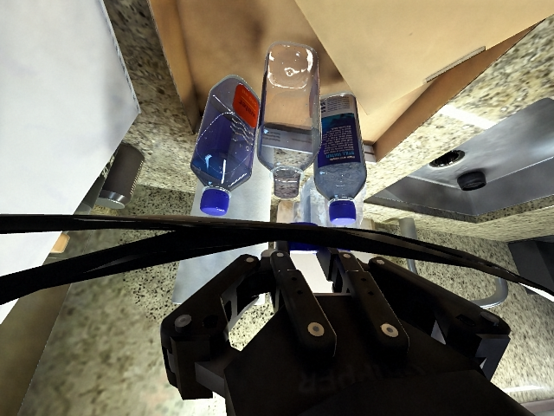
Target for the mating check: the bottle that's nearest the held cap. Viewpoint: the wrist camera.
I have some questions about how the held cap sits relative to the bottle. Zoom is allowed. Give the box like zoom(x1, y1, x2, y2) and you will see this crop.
zoom(230, 150, 360, 280)
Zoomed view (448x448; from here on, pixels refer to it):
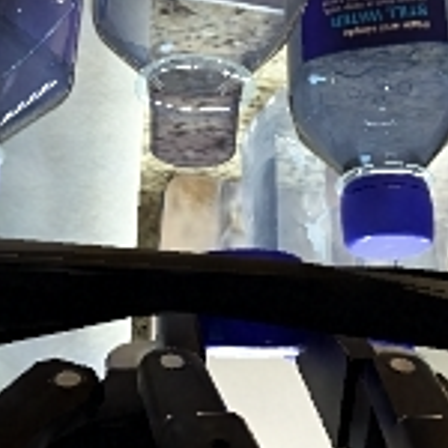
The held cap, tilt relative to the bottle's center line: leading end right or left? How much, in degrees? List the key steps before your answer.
Leading end at (243, 261)
20 mm back along its center line: (245, 344)
If it were straight, that would be at (243, 343)
The difference has a component of 1.8 px right
At about 4.3 px/mm, that's 1.8 / 4.3 = 0.4 mm
Its tail end leans asin(0.4 / 20) = 1° that way, so its leading end points left
Answer: left, 1°
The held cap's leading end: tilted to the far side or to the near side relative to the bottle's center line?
near side
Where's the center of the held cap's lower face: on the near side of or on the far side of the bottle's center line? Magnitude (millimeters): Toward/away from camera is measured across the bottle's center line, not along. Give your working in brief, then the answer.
Leading end at (243, 261), bottle at (192, 150)
Gap along the axis ≈ 31.3 mm
Pushed straight on, it lands at (243, 146)
Its miss has a component of 4.4 px to the near side
Scale that way ≈ 1.71 px/mm
Offset = 4.4 / 1.71 = 2.6 mm
Answer: near side, 2.6 mm
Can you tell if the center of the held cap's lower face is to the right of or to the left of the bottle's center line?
right
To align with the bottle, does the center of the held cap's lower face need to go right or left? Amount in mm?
left, 13.3 mm
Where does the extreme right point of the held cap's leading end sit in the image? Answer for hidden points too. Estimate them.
(304, 261)
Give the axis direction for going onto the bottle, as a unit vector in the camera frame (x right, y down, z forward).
[0.04, -0.92, 0.38]
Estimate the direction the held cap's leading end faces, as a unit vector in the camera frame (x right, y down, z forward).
[0.02, -0.96, 0.29]
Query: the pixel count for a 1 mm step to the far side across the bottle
1.7
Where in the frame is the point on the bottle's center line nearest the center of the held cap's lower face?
(189, 263)
